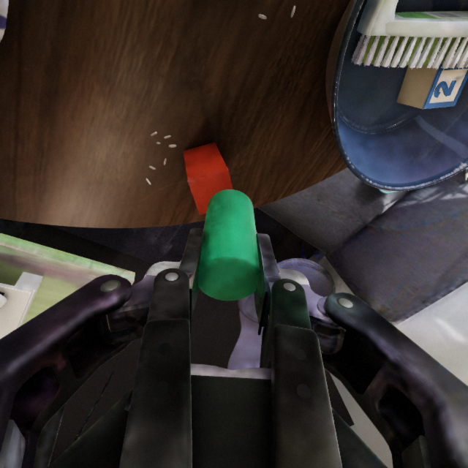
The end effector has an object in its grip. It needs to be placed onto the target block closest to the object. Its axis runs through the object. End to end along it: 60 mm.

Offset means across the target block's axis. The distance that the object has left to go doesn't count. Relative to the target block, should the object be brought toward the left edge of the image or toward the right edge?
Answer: It should be brought toward the left edge.

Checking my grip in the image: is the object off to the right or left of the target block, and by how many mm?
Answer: Right, 7.3 mm

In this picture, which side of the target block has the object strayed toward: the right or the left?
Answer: It has strayed toward the right.

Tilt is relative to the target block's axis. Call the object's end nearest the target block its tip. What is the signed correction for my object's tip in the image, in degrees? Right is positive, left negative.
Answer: -11°

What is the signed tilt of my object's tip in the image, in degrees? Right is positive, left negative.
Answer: 11°

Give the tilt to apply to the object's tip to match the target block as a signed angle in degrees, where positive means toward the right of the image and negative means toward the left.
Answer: -11°

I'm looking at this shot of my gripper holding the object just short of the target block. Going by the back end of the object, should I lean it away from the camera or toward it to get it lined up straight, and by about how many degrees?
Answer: Away from the camera, 4°

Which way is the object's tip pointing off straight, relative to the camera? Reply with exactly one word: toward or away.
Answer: away
